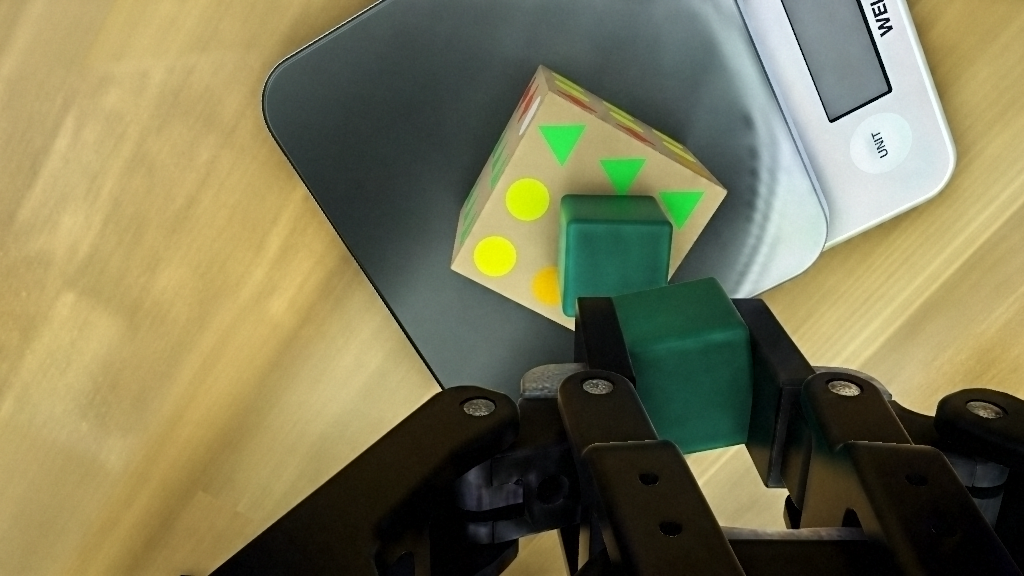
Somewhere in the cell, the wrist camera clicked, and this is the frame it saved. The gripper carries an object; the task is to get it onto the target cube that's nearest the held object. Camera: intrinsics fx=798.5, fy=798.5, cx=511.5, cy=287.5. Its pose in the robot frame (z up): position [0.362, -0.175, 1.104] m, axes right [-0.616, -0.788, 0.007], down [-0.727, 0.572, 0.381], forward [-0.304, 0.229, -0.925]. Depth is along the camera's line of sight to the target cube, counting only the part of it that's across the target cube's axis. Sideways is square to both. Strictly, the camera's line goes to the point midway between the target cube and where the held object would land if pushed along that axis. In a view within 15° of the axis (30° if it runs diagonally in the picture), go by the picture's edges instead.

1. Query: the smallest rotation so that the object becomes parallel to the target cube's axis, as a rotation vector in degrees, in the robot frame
[1, 0, 0]

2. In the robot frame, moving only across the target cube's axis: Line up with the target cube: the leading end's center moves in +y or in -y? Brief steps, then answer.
Move right ≈ -4.6 mm, along [-0.27, -0.96, 0.00]
Move away from the camera ≈ -7.0 mm, along [-0.96, 0.27, 0.00]
y: -4.6 × -0.96 + -7.0 × 0.27 = 2.5 mm
Answer: +y

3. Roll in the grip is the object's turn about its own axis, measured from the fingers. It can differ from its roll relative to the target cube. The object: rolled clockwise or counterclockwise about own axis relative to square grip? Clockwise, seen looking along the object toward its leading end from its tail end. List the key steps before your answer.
Across its leading end, its midline runs from (606, 349) to (724, 326)
Square in the fingers, that would run from (605, 337) to (724, 338)
So it's rolled about 13° counterclockwise
Answer: Counterclockwise

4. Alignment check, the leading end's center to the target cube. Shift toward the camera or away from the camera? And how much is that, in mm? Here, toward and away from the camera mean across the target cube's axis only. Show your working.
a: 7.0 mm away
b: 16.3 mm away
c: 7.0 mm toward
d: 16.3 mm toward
Leading end at (664, 338), target cube at (617, 272)
Gap along the axis ≈ 26.8 mm
Pushed straight on, it lands at (644, 290)
Its miss has a component of 26.3 px away from the camera
Scale that way ≈ 3.75 px/mm
Offset = 26.3 / 3.75 = 7.0 mm
Answer: c

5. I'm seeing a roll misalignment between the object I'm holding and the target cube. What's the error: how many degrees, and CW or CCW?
14° CCW

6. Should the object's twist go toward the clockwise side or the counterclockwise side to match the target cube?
clockwise

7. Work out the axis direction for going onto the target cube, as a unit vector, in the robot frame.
[0.00, 0.00, -1.00]

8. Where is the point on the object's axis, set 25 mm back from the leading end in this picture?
(687, 398)

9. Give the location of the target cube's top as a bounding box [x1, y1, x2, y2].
[563, 222, 674, 320]

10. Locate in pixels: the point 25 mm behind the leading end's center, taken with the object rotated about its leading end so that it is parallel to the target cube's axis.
(689, 397)
